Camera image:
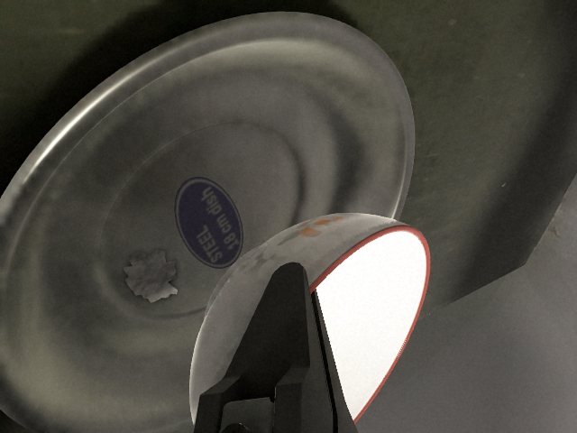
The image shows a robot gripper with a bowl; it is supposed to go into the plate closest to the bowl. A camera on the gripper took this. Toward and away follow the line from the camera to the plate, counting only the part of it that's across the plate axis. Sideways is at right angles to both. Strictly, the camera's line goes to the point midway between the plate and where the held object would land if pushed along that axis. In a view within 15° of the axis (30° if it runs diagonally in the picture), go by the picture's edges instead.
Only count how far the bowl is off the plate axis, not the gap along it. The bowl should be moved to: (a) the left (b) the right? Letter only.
b
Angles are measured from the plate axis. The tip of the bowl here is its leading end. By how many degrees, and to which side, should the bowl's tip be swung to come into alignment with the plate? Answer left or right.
9 degrees, right
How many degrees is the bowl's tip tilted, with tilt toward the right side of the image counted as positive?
-9°
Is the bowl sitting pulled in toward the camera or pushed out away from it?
Pushed out away from the camera, 1 mm.
